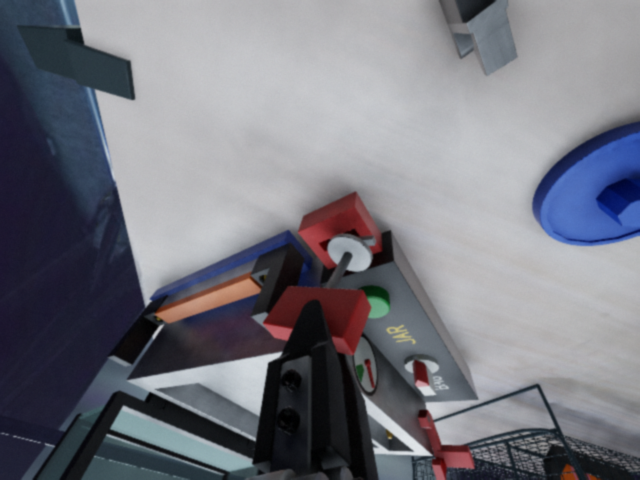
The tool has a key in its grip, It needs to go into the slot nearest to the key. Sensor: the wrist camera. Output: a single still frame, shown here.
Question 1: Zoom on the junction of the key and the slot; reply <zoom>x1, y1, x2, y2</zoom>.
<zoom>270, 190, 430, 350</zoom>
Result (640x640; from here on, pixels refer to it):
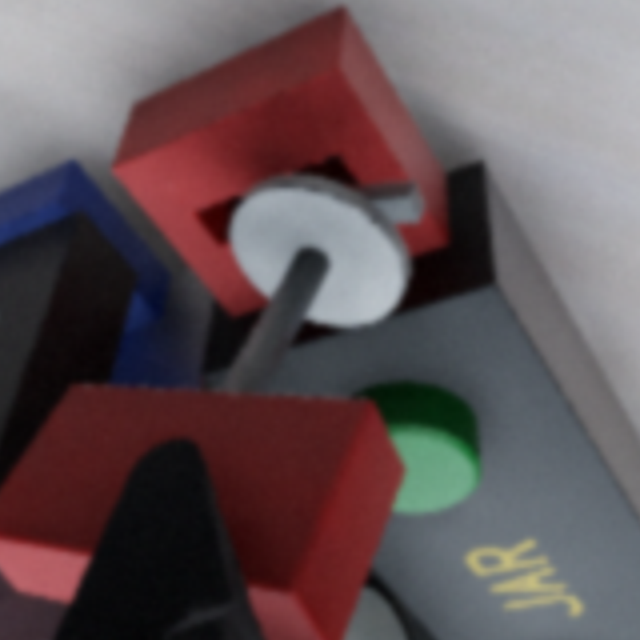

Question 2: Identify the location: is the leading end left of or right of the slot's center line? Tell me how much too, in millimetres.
right, 11 mm

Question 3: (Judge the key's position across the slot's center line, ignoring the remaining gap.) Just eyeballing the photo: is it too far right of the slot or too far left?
It's too far right.

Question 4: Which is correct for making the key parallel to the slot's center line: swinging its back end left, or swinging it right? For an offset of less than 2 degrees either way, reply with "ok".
right

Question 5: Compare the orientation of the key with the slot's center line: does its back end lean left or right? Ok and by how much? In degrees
left, 17 degrees

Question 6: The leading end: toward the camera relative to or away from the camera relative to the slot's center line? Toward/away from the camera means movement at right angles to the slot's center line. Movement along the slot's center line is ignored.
toward

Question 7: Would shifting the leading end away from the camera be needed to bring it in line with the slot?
yes

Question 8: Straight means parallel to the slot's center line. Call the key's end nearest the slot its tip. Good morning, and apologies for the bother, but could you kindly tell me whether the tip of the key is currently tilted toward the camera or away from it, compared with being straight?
Toward

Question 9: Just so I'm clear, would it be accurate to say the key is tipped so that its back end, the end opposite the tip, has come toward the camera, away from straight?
No

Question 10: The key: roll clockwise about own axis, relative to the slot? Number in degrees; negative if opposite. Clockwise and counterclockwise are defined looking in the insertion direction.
7

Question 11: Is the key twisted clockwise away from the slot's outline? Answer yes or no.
Yes
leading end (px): [349, 193]
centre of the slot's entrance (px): [276, 202]
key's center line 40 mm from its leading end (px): [240, 394]
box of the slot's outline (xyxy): [194, 156, 362, 244]
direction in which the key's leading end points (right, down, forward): [0.43, -0.62, 0.65]
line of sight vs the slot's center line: 40 degrees
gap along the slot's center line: 8 mm
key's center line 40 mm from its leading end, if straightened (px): [337, 406]
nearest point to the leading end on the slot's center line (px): [271, 236]
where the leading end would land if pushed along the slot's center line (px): [351, 159]
